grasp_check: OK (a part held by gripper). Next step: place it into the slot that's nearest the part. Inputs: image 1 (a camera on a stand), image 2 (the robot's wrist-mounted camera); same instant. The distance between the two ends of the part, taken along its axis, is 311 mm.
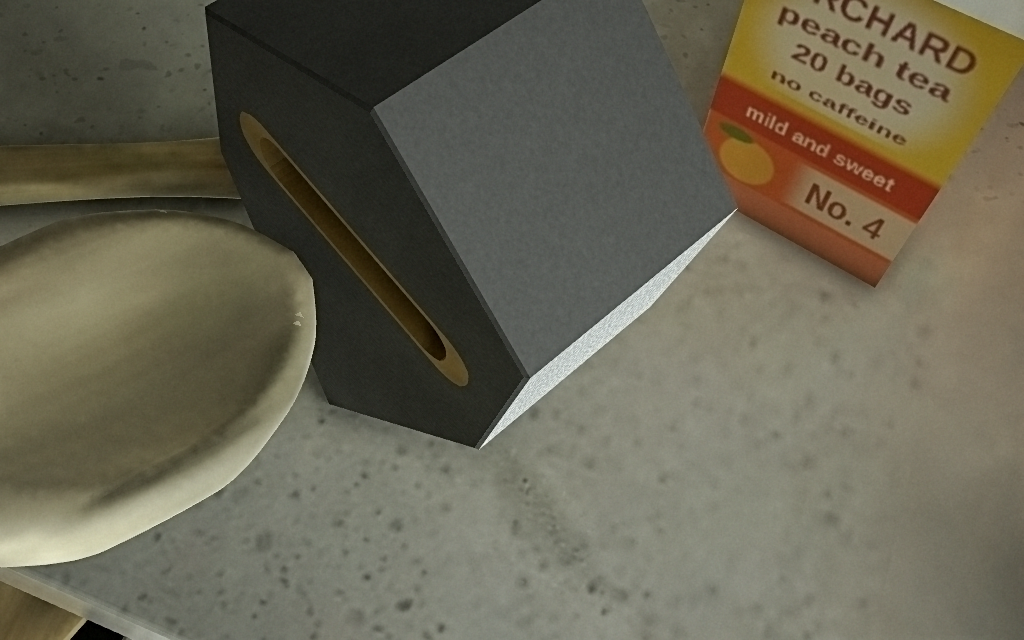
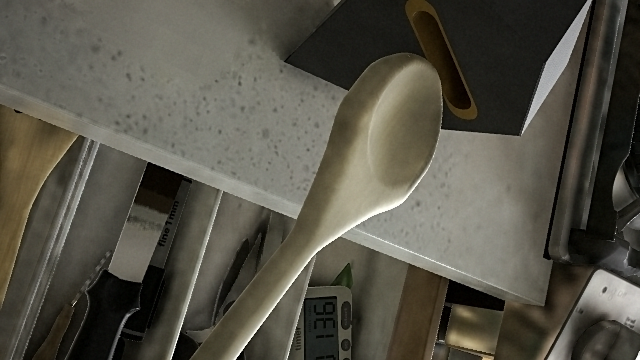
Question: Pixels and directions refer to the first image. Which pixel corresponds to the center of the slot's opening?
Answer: (350, 248)
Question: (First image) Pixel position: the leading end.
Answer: (303, 269)
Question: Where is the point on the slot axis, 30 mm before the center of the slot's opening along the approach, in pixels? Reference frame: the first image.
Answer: (218, 340)
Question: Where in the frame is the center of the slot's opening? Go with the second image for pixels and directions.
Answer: (442, 62)
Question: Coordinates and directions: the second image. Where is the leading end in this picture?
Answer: (433, 74)
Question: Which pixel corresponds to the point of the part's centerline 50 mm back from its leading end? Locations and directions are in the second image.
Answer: (379, 145)
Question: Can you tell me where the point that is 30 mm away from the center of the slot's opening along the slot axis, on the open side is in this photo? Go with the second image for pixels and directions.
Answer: (408, 107)
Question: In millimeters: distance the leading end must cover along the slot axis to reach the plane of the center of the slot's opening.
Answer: 10 mm
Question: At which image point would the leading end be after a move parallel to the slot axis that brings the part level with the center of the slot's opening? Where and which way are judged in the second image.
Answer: (444, 60)
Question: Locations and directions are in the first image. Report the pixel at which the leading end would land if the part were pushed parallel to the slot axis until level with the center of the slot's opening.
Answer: (346, 239)
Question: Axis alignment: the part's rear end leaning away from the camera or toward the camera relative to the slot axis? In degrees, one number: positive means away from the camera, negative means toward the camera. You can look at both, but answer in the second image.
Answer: -8.9
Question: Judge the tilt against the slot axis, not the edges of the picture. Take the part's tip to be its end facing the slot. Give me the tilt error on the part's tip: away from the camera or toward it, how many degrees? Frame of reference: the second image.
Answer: Away from the camera, 8.9°
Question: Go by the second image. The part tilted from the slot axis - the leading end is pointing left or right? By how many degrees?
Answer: Left, 0.3 degrees
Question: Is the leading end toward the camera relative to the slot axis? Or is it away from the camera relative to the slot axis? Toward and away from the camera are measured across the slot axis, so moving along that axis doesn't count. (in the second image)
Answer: Toward
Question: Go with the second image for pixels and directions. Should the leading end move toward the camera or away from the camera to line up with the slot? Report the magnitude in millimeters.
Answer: Away, 2 mm
